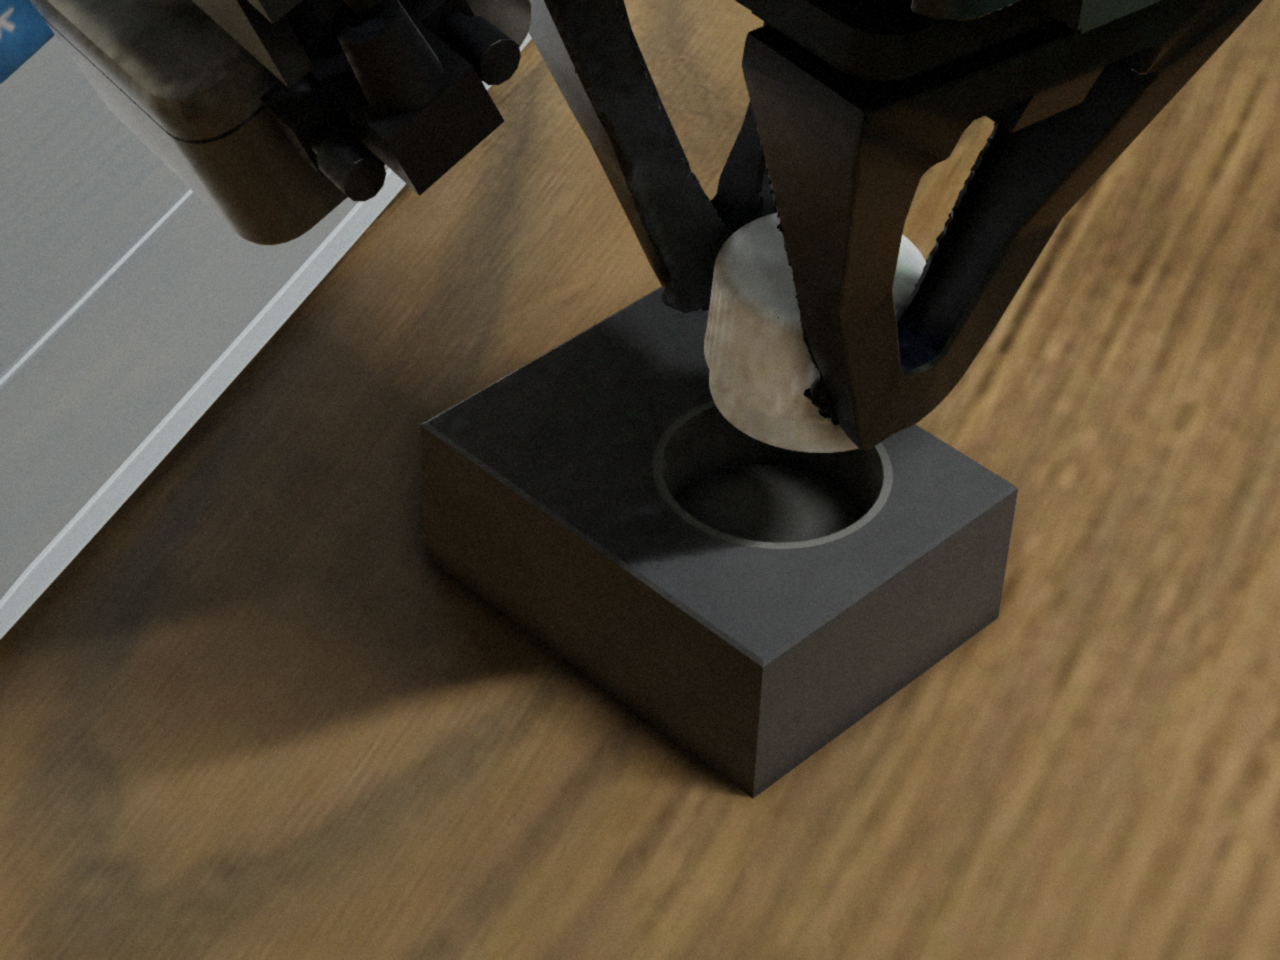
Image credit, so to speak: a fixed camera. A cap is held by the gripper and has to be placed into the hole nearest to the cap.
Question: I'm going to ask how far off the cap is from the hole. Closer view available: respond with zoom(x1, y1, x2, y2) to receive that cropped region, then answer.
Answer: zoom(660, 190, 1100, 630)
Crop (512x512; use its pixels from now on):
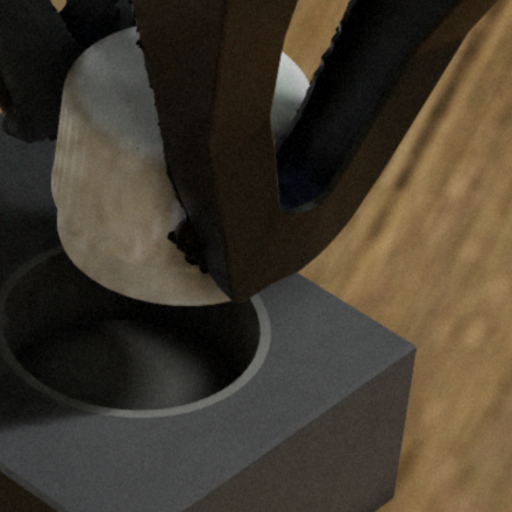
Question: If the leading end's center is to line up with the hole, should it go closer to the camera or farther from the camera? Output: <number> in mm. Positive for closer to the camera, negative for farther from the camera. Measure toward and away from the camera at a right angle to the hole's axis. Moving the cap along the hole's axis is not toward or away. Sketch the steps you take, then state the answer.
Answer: Leading end at (177, 231), hole at (131, 323)
Gap along the axis ≈ 12.5 mm
Pushed straight in, it lands at (170, 310)
Its miss has a component of 16.2 px farther from the camera
Scale that way ≈ 5.28 px/mm
Offset = 16.2 / 5.28 = 3.1 mm
Answer: 3.1
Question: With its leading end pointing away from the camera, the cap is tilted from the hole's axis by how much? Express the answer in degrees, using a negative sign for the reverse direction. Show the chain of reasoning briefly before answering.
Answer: If it were straight, the cap would be seen about 51° from end-on
It's seen about 52° from end-on
Its top leans 52 - 51 = 1° farther from the camera, so its leading end points closer to the camera
Answer: -1
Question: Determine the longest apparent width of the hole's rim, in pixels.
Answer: 258
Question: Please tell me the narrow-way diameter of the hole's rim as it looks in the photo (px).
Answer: 166
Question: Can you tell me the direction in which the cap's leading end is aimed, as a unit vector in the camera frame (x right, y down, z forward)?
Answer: [-0.03, 0.76, 0.64]
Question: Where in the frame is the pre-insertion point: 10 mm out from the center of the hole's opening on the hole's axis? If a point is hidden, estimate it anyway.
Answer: (135, 260)
